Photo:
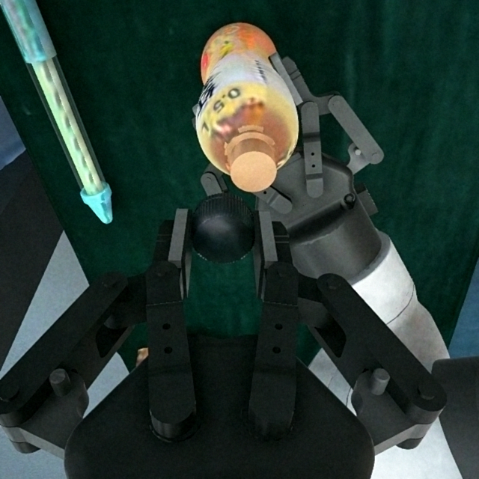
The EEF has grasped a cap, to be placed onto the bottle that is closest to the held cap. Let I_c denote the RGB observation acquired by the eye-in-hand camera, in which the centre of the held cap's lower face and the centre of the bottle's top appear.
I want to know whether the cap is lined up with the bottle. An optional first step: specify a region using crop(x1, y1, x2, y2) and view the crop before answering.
crop(140, 120, 300, 280)
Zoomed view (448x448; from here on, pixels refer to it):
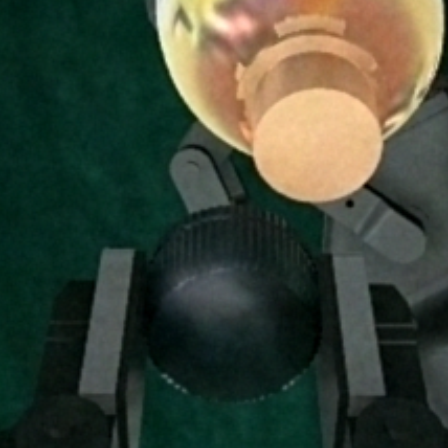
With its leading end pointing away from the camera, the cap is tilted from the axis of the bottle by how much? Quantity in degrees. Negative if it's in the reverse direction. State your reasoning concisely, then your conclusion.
If it were straight, the cap would be seen about 37° from end-on
It's seen about 33° from end-on
Its back end leans 37 - 33 = 4° towards the camera, so its leading end points away from the camera
Answer: +4
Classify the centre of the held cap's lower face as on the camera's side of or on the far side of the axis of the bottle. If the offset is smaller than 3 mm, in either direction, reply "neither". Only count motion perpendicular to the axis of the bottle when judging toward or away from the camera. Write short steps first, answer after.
Leading end at (232, 280), bottle at (317, 147)
Gap along the axis ≈ 33.3 mm
Pushed straight on, it lands at (230, 177)
Its miss has a component of 23.6 px away from the camera
Scale that way ≈ 4.49 px/mm
Offset = 23.6 / 4.49 = 5.3 mm
Answer: far side
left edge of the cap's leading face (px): (145, 286)
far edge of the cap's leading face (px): (239, 350)
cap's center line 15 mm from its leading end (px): (232, 330)
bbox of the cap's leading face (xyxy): [145, 204, 319, 350]
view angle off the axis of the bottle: 31 deg
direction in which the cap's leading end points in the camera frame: [-0.03, -0.58, 0.82]
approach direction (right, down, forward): [-0.04, -0.64, 0.77]
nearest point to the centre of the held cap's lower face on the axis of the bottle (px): (330, 248)
